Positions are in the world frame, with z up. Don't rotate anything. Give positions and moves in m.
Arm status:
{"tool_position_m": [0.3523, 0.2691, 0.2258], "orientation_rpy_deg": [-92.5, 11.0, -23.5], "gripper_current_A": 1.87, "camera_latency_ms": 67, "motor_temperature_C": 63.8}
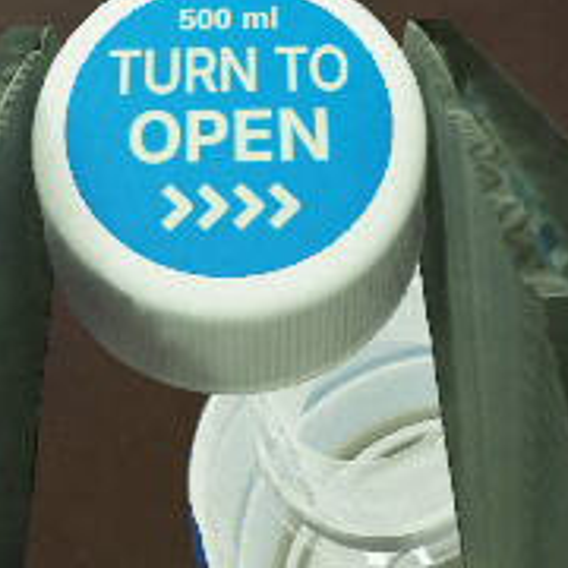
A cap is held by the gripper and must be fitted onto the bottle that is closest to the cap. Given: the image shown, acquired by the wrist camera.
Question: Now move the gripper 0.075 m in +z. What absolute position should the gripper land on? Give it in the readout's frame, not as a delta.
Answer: [0.3523, 0.2691, 0.3008]
